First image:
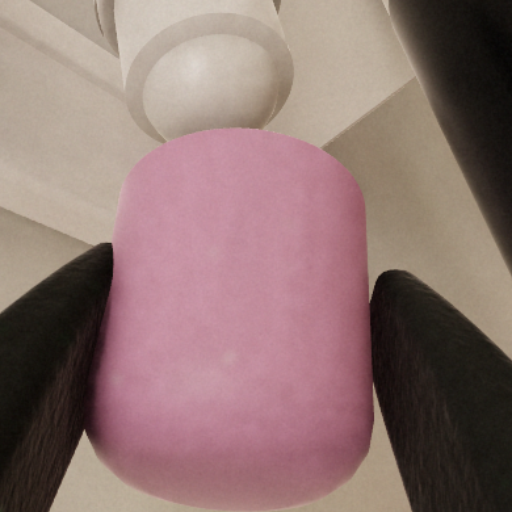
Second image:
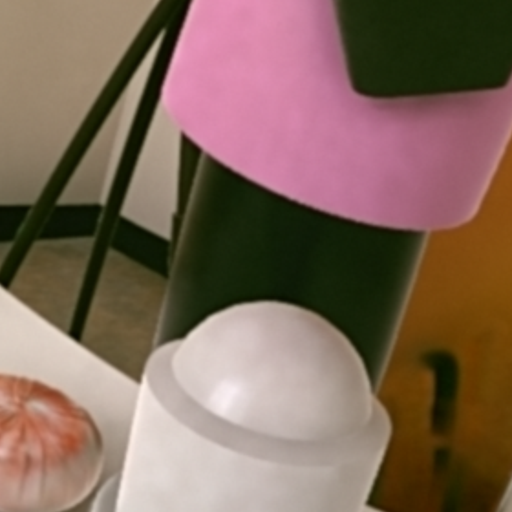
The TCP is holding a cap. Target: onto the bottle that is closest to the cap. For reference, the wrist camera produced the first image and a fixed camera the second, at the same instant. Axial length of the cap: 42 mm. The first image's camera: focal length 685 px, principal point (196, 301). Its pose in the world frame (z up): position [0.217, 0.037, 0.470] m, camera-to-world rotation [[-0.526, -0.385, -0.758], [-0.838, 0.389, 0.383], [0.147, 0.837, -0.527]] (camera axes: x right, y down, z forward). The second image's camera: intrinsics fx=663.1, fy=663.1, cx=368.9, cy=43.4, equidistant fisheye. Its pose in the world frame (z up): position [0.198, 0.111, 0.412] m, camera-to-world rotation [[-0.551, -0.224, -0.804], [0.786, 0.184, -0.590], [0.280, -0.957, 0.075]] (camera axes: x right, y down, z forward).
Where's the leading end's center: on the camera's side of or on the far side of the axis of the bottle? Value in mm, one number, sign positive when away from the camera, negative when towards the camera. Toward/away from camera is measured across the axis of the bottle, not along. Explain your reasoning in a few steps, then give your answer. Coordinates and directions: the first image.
The first image: leading end at (240, 217), bottle at (220, 133)
The second image: leading end at (322, 142), bottle at (293, 313)
Let g be the gap along the axis, d the offset away from the first image's camera, and s the offset to the right in the first image
s ≈ 0.0 mm
In the first image it looks 12.6 mm out along the axis: 0.71 g + 0.71 d = 12.6
In the second image it looks -2.2 mm across the axis (right is positive): 0.84 d - 0.55 s = -2.2
Solving: g = 20.4 mm, d = -2.6 mm
Answer: -2.6

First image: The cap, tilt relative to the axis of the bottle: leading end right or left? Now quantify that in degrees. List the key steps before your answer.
Leading end at (240, 217)
30 mm back along its center line: (227, 400)
If it were straight, that would be at (282, 398)
The difference has a component of 53.9 px left
At about 7.82 px/mm, that's 53.9 / 7.82 = 6.9 mm
Its rear end leans asin(6.9 / 30) = 13° that way, so its leading end points right
Answer: right, 13°
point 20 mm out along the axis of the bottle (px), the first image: (242, 225)
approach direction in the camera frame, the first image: [-0.15, -0.84, 0.53]
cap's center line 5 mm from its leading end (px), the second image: (338, 101)
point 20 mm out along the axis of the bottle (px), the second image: (340, 151)
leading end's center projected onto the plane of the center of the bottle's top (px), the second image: (273, 311)
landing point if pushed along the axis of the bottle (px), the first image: (218, 122)

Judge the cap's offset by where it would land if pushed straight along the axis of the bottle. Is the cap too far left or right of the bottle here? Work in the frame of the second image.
left

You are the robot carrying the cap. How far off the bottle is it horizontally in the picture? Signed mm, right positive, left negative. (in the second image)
-2.2 mm
